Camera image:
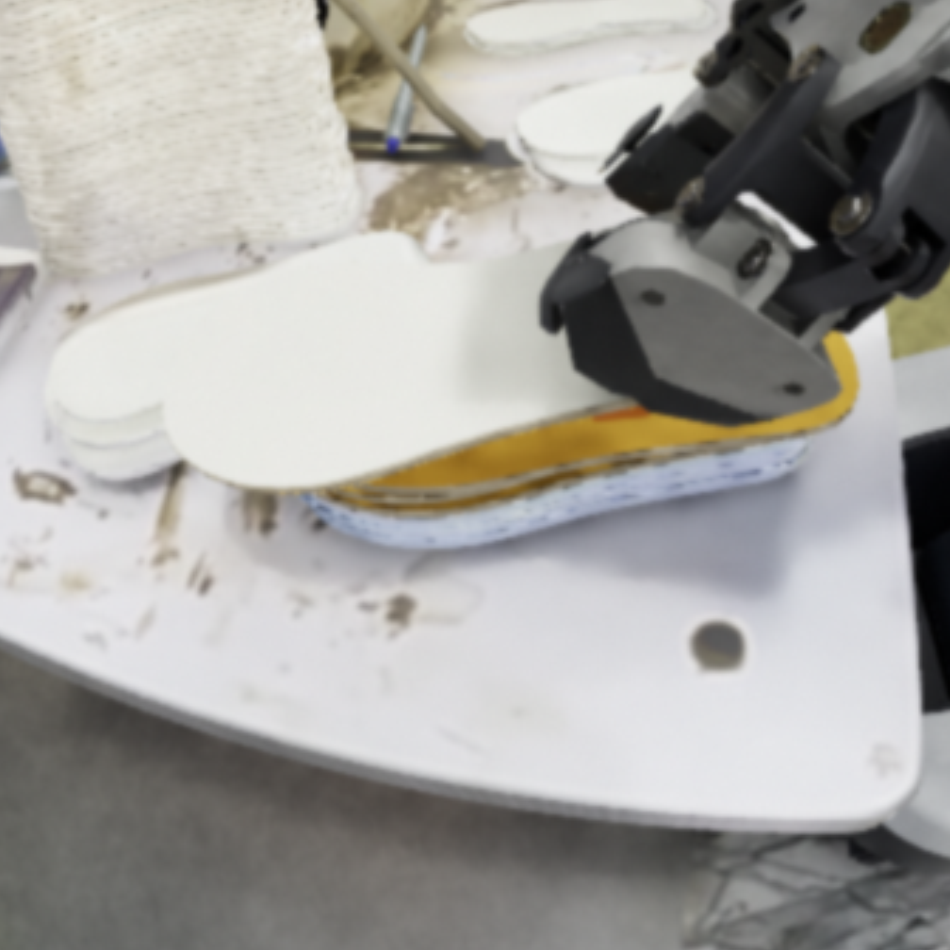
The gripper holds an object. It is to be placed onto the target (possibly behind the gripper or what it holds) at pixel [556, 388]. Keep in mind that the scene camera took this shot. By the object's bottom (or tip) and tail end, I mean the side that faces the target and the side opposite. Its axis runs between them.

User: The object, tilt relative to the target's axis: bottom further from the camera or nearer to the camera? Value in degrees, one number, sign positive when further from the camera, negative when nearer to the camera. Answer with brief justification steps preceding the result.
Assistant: Bottom at [451, 359]
10 mm back along its center line: [437, 341]
If it were straight, that would be at [446, 335]
The difference has a component of 3.8 px nearer to the camera
At about 2.8 px/mm, that's 3.8 / 2.8 = 1.4 mm
Its tail end leans asin(1.4 / 10) = 8° that way, so its bottom points further from the camera
Final answer: 8
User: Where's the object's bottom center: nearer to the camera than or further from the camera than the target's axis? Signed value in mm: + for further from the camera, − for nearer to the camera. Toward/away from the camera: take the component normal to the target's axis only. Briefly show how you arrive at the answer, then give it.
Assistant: Bottom at [451, 359], target at [556, 388]
Gap along the axis ≈ 32.3 mm
Pushed straight on, it lands at [466, 428]
Its miss has a component of 26.3 px nearer to the camera
Scale that way ≈ 2.6 px/mm
Offset = 26.3 / 2.6 = 10.1 mm
Final answer: -10.1
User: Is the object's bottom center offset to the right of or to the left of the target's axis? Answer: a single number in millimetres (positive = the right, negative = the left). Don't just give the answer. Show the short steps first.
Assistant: Bottom at [451, 359], target at [556, 388]
Gap along the axis ≈ 32.3 mm
Pushed straight on, it lands at [466, 428]
Its miss has a component of 95.0 px to the left
Scale that way ≈ 3.26 px/mm
Offset = 95.0 / 3.26 = 29.1 mm
Final answer: -29.1
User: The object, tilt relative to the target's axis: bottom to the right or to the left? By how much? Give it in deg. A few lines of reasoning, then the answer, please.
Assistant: Bottom at [451, 359]
10 mm back along its center line: [437, 341]
If it were straight, that would be at [446, 335]
The difference has a component of 8.9 px to the left
At about 3.75 px/mm, that's 8.9 / 3.75 = 2.4 mm
Its tail end leans asin(2.4 / 10) = 14° that way, so its bottom points to the right
Final answer: 14 deg right
